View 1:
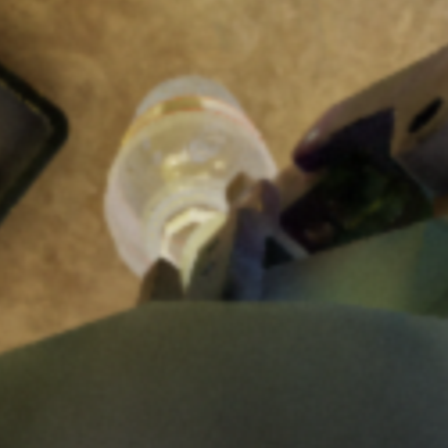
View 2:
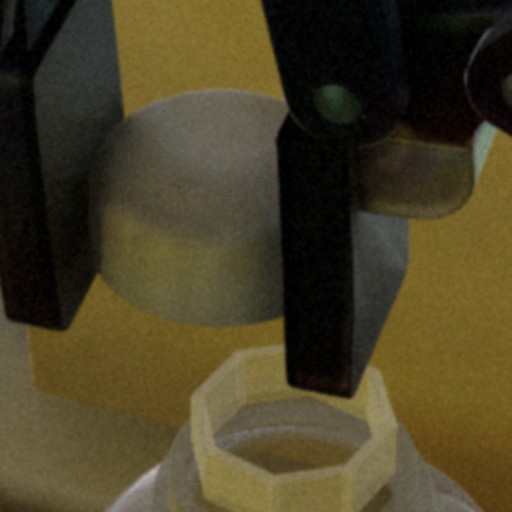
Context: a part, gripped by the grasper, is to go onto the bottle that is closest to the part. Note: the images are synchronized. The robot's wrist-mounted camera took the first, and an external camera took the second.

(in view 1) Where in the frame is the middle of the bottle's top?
(199, 253)

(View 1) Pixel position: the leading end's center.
(234, 262)

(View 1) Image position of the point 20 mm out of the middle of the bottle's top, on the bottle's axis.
(201, 280)

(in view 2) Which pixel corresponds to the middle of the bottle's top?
(292, 410)

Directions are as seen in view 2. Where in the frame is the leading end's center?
(221, 240)

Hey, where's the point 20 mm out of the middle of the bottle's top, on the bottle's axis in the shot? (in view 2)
(292, 274)

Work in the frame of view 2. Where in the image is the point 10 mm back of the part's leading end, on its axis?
(220, 168)

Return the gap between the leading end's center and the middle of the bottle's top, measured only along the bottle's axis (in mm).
19.2

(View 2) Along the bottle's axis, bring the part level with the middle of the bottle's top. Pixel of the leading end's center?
(224, 371)

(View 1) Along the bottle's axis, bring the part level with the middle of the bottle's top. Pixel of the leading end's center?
(229, 237)

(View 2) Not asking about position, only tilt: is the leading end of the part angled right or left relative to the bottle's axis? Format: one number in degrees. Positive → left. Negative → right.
0.2

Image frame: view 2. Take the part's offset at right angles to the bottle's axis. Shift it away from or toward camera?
Toward
